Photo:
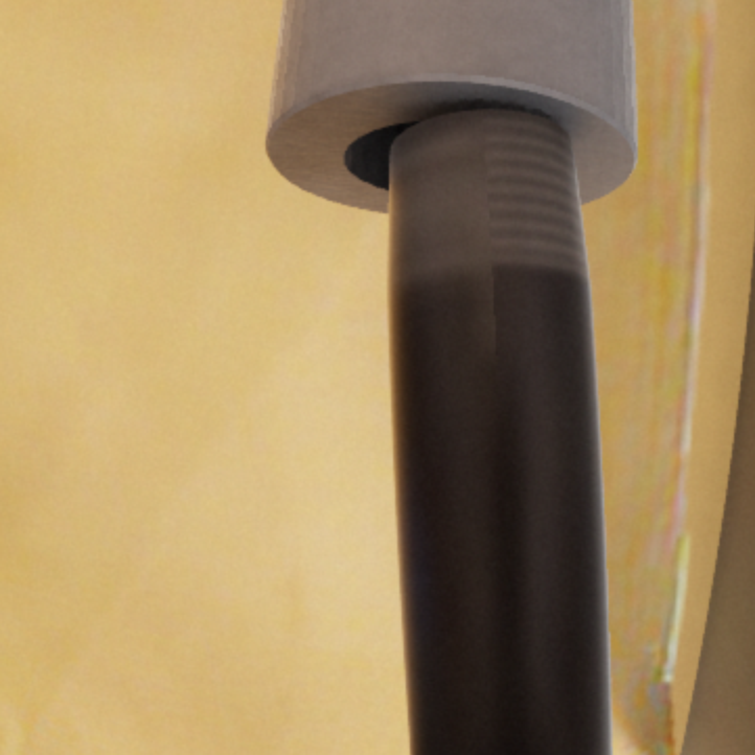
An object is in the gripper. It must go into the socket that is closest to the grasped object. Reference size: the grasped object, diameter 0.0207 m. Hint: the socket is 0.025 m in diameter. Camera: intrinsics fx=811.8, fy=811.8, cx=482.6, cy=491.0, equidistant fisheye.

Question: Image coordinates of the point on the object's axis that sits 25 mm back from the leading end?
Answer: (493, 379)
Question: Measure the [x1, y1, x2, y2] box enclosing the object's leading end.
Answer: [389, 109, 572, 184]
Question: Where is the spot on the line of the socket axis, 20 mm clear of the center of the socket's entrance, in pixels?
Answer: (444, 329)
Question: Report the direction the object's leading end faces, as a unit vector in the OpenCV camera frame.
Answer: [-0.05, -1.00, 0.01]
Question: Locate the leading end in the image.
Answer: (481, 150)
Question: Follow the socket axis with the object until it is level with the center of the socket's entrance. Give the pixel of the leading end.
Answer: (481, 136)
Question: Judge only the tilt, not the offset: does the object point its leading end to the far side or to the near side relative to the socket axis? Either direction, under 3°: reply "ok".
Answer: ok
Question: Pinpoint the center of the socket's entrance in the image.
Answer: (450, 164)
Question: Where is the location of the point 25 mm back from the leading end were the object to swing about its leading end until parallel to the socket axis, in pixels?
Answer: (474, 380)
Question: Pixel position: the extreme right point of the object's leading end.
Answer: (572, 149)
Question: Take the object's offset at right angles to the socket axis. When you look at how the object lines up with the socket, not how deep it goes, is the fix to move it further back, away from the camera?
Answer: Yes
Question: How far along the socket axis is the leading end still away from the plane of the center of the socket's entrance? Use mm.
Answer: 2 mm
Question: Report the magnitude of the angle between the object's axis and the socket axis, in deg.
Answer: 5
